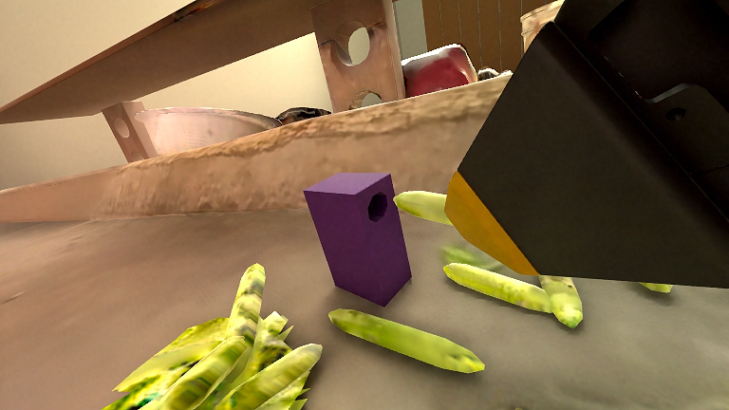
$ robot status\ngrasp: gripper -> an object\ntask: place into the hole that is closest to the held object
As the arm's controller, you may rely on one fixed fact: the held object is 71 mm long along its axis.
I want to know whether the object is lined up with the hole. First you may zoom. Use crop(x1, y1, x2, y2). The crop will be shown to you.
crop(340, 120, 480, 260)
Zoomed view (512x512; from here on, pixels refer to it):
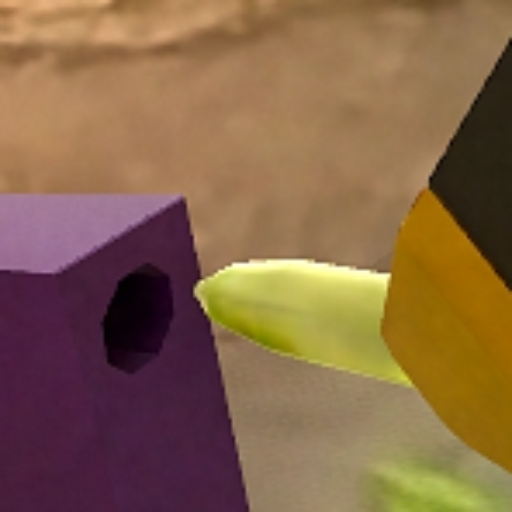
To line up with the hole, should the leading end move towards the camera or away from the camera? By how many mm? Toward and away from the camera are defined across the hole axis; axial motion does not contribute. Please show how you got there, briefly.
Leading end at x=198, y=288, hole at x=139, y=318
Gap along the axis ≈ 11.1 mm
Pushed straight in, it lands at x=138, y=283
Its miss has a component of 5.2 px towards the camera
Scale that way ≈ 4.3 px/mm
Offset = 5.2 / 4.3 = 1.2 mm
So: away, 1.2 mm
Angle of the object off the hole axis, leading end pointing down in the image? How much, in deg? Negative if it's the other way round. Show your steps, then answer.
Leading end at x=198, y=288
20 mm back along its center line: x=326, y=314
If it were straight, that would be at x=324, y=299
The difference has a component of 15.4 px down in the image
At about 7.82 px/mm, that's 15.4 / 7.82 = 2.0 mm
Its back end leans asin(2.0 / 20) = 6° that way, so its leading end points up in the image
So: -6
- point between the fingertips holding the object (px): x=440, y=343
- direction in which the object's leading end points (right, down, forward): [-0.76, -0.19, 0.62]
